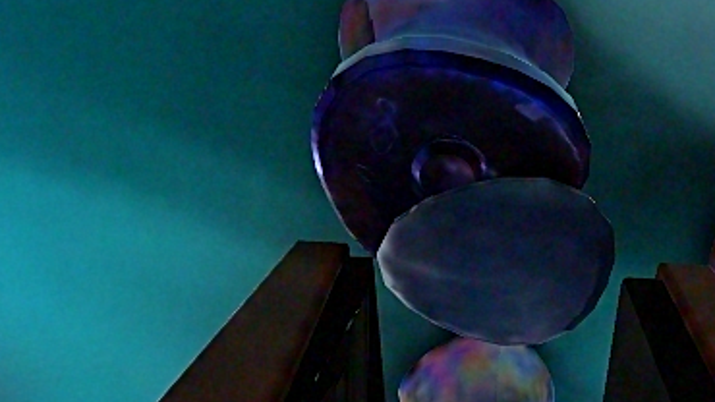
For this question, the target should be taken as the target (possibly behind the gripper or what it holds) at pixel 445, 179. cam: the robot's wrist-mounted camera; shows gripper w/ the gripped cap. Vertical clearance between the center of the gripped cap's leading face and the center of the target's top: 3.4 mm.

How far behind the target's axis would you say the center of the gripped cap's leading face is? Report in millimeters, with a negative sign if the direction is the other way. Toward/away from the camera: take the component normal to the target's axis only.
6.2
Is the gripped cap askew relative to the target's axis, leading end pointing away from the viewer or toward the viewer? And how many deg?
4° toward
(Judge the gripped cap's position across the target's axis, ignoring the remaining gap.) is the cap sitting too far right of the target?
yes
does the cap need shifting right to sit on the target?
no
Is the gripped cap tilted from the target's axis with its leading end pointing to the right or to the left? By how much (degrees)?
1° right
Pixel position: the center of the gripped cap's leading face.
[501, 262]
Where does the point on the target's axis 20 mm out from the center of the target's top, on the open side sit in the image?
[435, 358]
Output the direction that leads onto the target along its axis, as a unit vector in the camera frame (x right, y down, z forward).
[0.01, -0.69, 0.73]
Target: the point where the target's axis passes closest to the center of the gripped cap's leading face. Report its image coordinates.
[444, 203]
